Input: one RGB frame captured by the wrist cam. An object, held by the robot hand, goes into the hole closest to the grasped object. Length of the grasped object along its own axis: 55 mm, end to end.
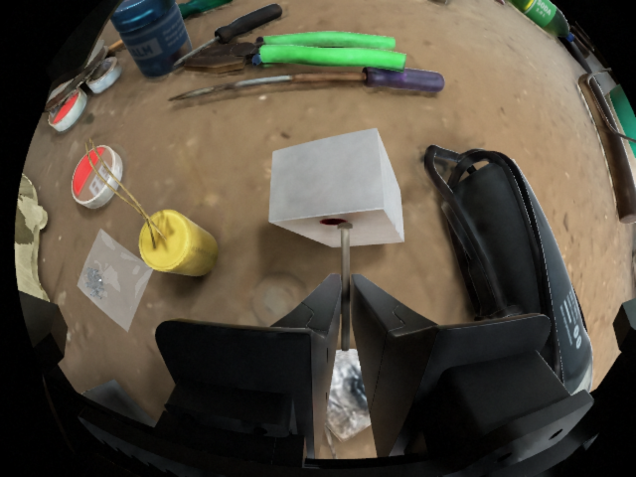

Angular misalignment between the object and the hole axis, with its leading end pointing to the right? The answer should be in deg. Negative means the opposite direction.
0
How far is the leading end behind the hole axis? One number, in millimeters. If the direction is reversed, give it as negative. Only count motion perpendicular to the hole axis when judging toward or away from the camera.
-5
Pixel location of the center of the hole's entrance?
(333, 221)
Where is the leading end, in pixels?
(344, 223)
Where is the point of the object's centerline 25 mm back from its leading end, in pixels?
(345, 280)
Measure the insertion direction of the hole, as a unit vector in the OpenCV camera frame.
[0.00, -0.98, 0.19]
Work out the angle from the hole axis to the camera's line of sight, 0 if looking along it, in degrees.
76 deg
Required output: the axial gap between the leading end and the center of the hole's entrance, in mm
2 mm
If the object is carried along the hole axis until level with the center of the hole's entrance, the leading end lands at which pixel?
(344, 219)
